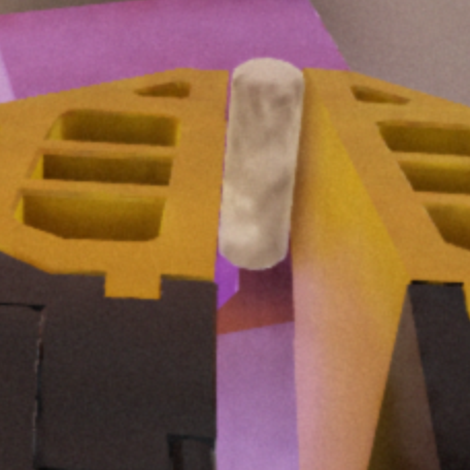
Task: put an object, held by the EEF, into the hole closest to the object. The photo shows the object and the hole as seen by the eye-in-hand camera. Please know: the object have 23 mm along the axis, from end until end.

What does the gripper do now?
Swing the object's rear end 12° to the near side, pivoting on its leading end. Shift the object 7 mm left. Then push it straight in.
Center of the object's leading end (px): [251, 255]
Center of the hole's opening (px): [185, 275]
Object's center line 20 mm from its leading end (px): [267, 95]
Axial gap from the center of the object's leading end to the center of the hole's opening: 4 mm
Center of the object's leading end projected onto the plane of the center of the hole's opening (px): [248, 283]
